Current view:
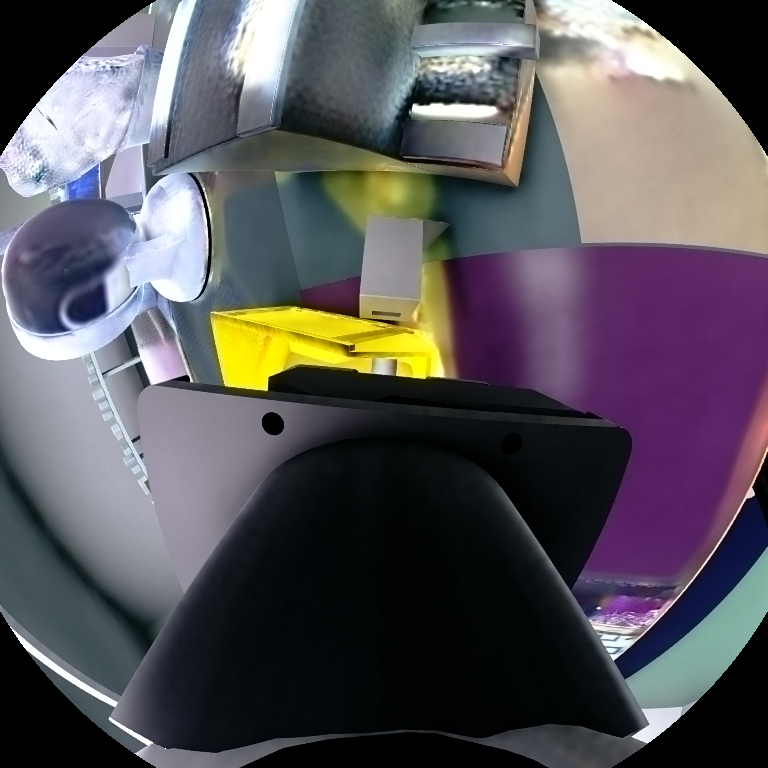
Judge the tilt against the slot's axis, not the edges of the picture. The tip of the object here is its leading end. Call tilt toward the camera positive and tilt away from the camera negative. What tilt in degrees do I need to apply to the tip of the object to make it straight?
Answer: +7°
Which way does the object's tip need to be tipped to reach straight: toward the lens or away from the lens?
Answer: Toward the lens, by 7°.
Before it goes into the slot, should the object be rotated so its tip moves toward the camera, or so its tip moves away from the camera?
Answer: It should be rotated so its tip moves toward the camera.
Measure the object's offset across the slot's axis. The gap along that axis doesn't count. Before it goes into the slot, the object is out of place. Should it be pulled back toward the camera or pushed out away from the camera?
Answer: Pulled back
